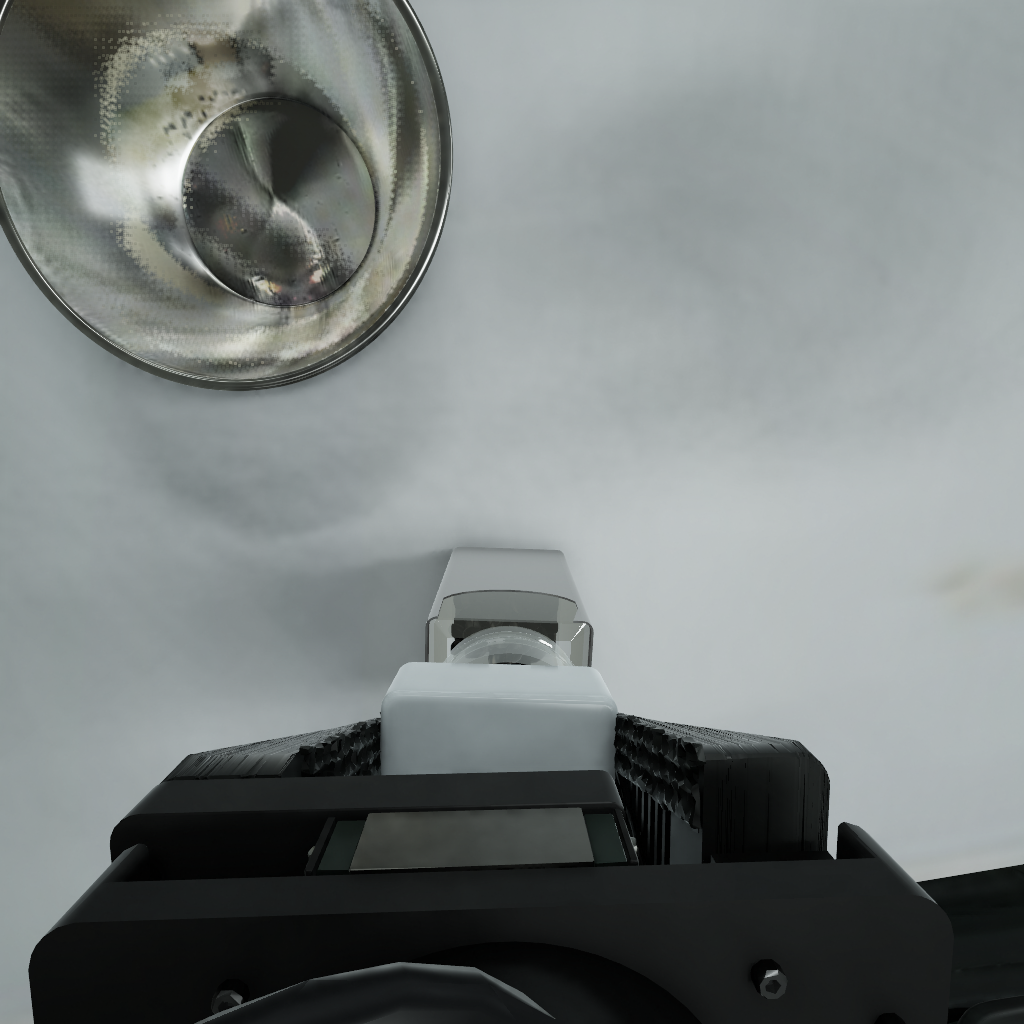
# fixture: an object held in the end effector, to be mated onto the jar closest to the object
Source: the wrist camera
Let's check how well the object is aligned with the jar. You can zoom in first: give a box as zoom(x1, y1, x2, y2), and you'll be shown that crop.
zoom(290, 600, 650, 960)
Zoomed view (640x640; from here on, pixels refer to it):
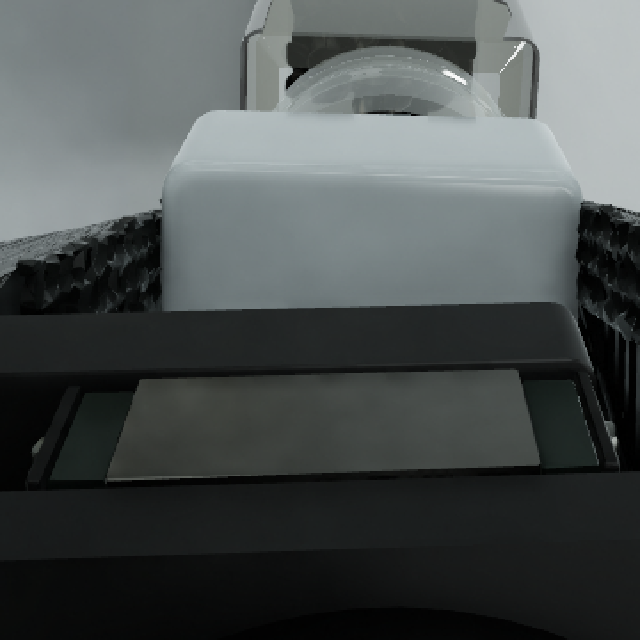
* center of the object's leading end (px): [368, 292]
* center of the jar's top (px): [386, 229]
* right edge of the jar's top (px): [530, 230]
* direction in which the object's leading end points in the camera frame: [-0.02, -0.05, 1.00]
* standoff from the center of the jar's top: 17 mm
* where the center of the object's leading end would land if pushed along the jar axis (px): [369, 233]
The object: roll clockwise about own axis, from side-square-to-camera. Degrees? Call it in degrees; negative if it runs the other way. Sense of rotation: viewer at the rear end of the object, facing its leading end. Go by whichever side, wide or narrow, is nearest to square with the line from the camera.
+1
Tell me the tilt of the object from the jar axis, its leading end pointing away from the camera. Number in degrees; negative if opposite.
+8
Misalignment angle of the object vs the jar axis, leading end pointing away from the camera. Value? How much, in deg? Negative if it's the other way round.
+8
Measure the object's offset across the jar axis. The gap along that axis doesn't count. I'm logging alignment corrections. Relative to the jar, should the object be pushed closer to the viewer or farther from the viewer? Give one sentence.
It should be pushed closer to the viewer.
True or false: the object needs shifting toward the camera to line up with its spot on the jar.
True
